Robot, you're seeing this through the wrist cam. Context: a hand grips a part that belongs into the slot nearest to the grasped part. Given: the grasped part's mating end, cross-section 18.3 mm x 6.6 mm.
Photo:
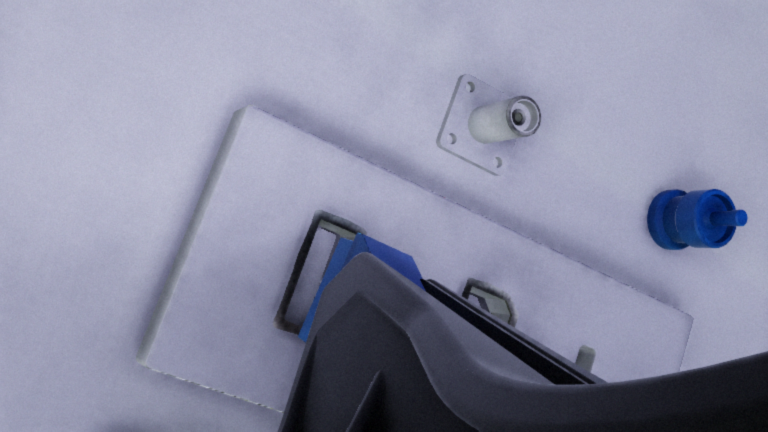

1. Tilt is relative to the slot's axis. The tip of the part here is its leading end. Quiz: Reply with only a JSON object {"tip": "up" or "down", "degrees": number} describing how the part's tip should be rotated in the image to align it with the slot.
{"tip": "down", "degrees": 7}

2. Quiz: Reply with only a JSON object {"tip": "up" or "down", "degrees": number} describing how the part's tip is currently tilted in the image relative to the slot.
{"tip": "up", "degrees": 7}

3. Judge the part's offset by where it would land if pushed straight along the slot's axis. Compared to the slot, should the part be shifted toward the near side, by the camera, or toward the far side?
Toward the far side, 3 mm.

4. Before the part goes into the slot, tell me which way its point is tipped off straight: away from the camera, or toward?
Away

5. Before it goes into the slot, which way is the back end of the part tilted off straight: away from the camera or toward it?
The back end is tilted 3° toward the camera.

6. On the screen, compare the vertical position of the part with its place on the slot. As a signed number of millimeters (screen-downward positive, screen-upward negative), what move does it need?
-3 mm
